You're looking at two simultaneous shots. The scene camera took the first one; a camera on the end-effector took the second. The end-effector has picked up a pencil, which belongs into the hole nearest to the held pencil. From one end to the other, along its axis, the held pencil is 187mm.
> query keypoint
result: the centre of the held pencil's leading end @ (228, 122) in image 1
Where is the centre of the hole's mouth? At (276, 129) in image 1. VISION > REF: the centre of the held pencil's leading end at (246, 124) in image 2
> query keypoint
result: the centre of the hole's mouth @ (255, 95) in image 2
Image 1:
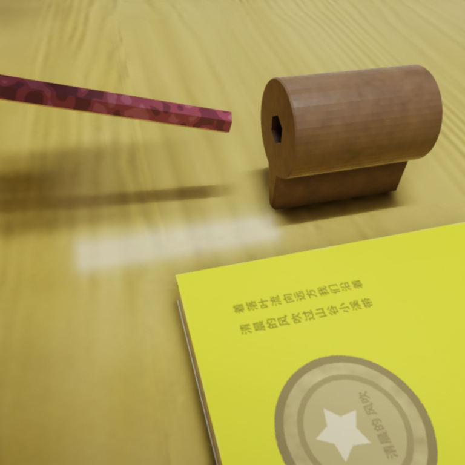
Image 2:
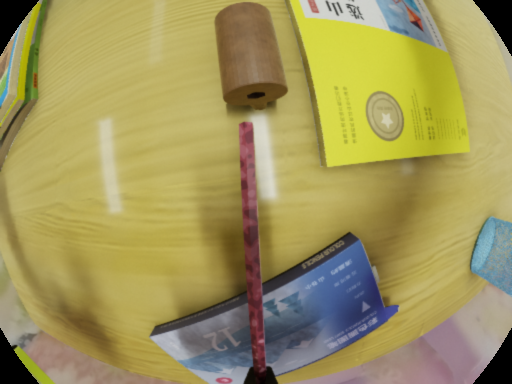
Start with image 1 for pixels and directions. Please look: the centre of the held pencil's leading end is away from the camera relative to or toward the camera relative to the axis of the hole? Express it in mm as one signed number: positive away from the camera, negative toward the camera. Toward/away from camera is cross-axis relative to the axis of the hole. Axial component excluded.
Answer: +5

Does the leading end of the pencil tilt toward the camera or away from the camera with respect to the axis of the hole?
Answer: Away

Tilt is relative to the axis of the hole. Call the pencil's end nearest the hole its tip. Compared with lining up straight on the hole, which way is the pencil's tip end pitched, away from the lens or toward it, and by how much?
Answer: Away from the lens, 3°

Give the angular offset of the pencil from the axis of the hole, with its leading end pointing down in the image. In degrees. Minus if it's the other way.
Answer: +14

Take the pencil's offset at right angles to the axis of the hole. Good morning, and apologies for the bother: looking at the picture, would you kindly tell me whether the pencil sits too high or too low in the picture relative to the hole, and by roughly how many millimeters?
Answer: Too high, by 4 mm

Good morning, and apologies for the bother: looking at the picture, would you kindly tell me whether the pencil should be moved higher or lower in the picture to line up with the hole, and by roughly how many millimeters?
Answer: Lower, by 4 mm
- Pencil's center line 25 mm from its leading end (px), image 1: (149, 110)
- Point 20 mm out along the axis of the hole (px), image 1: (214, 137)
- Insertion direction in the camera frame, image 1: [0.96, -0.16, 0.22]
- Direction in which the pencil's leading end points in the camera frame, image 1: [0.94, 0.07, 0.32]
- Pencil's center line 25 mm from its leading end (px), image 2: (248, 177)
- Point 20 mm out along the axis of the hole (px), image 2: (262, 135)
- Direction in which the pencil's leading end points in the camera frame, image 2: [-0.05, -0.99, 0.09]
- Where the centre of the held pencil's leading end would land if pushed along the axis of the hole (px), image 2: (242, 97)
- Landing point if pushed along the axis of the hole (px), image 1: (269, 117)
